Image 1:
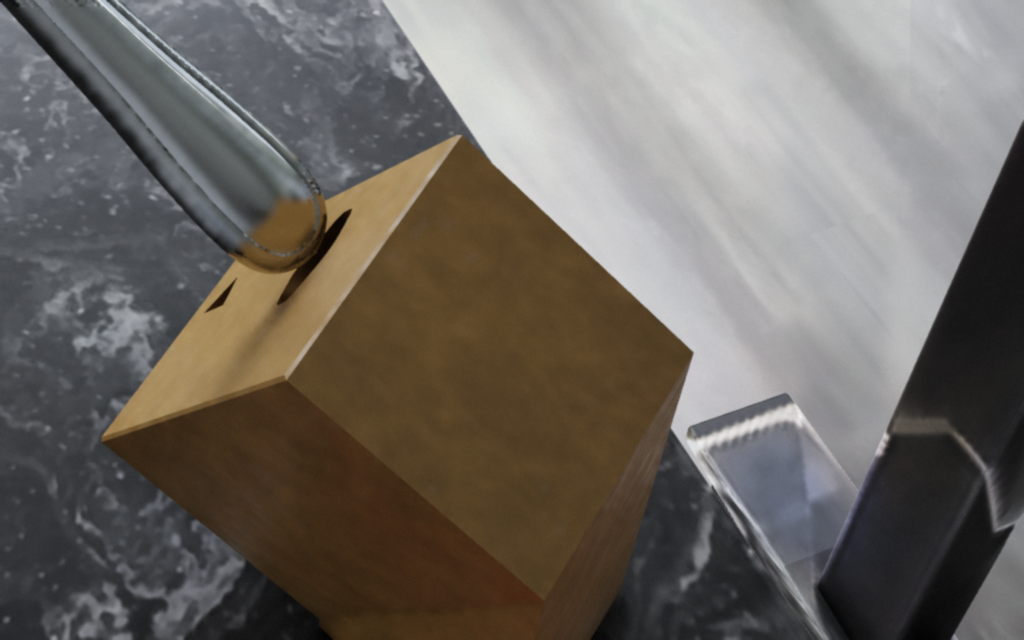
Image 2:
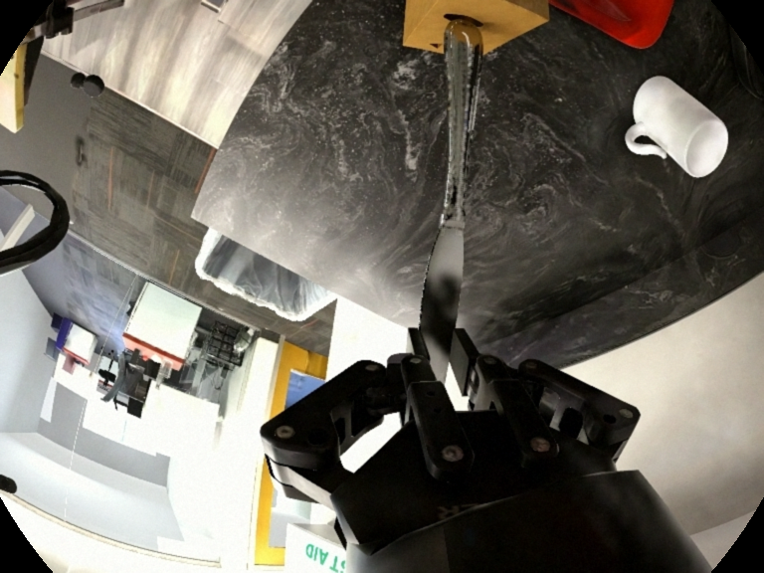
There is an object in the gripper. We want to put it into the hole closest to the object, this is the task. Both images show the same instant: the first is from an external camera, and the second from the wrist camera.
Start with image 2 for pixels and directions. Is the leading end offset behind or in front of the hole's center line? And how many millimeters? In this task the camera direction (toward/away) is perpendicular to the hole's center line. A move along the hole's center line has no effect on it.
0.1 mm in front

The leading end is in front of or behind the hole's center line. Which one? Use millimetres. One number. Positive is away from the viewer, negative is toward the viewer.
-0.1

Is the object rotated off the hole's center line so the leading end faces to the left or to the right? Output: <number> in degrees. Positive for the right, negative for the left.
-1

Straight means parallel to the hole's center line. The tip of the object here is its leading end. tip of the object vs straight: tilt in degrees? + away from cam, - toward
+5°
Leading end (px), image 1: (312, 254)
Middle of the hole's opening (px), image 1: (314, 256)
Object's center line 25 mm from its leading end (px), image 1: (211, 154)
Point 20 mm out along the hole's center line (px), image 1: (229, 180)
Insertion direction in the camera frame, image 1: [0.71, 0.64, 0.30]
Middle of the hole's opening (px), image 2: (463, 20)
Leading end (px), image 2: (463, 21)
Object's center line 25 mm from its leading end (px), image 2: (463, 57)
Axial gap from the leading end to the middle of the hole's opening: 0.6 mm
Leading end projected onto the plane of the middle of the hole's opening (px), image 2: (463, 20)
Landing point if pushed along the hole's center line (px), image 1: (314, 256)
